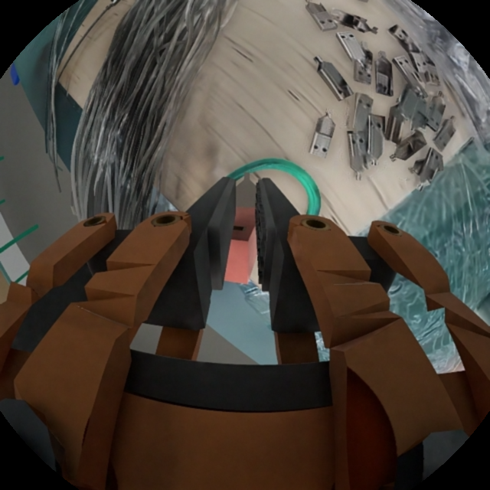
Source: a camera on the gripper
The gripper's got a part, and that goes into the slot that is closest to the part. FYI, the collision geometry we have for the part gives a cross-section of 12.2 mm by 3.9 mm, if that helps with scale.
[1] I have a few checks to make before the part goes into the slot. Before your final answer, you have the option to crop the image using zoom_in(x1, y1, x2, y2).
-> zoom_in(200, 160, 300, 260)
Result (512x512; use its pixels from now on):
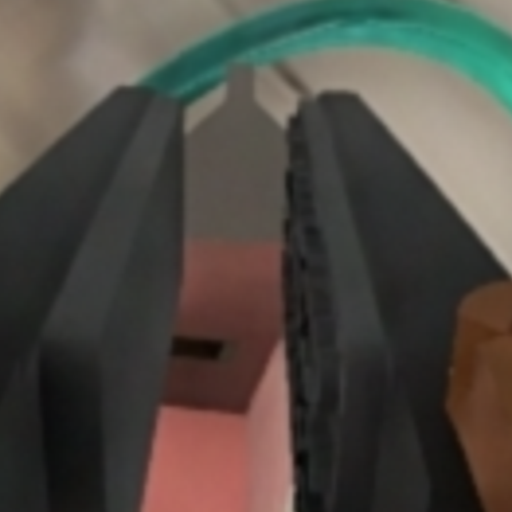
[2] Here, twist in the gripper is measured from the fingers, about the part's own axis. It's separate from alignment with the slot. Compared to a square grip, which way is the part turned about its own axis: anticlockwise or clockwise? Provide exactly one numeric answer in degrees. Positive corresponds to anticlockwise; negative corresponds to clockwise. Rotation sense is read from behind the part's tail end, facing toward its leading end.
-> -11
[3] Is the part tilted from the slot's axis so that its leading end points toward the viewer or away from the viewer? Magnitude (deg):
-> 17 deg toward
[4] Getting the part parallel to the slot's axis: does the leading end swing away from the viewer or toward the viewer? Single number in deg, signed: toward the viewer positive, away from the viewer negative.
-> -17
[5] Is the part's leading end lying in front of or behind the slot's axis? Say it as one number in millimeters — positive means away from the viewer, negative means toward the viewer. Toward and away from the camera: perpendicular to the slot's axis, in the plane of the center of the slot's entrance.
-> 0.6
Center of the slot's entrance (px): x=162, y=344
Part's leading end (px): x=232, y=241
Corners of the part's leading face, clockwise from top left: x=170, y=239, x=180, y=239, x=293, y=243, x=287, y=244
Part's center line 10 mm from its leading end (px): x=235, y=145
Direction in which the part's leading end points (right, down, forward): [-0.03, 0.98, 0.21]
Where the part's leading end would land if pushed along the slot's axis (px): x=231, y=342
